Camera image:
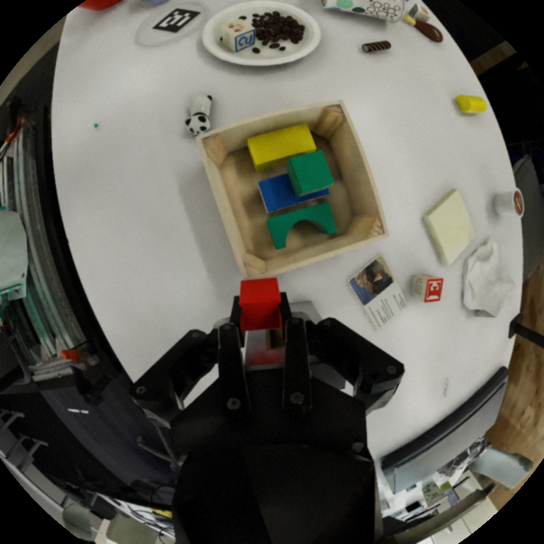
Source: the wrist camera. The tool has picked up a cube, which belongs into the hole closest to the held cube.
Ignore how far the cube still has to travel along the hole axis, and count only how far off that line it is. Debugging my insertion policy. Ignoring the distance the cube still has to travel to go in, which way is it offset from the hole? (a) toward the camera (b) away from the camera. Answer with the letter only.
b

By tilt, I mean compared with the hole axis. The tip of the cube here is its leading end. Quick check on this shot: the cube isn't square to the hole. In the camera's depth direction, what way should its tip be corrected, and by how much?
Toward the camera, 18.8°

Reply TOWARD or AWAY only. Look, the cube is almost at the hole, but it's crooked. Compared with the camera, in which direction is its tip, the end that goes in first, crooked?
AWAY
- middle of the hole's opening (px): (288, 336)
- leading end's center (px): (262, 317)
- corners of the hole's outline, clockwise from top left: (268, 329), (303, 325), (311, 343), (269, 348)
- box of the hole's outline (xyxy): [268, 325, 311, 348]
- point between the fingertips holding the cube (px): (261, 304)
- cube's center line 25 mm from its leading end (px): (259, 292)
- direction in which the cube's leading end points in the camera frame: [0.05, 0.86, 0.51]
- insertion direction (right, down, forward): [0.09, 0.97, 0.20]
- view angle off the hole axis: 61.7 deg
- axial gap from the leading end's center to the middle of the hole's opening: 14 mm
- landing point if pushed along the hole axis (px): (264, 332)
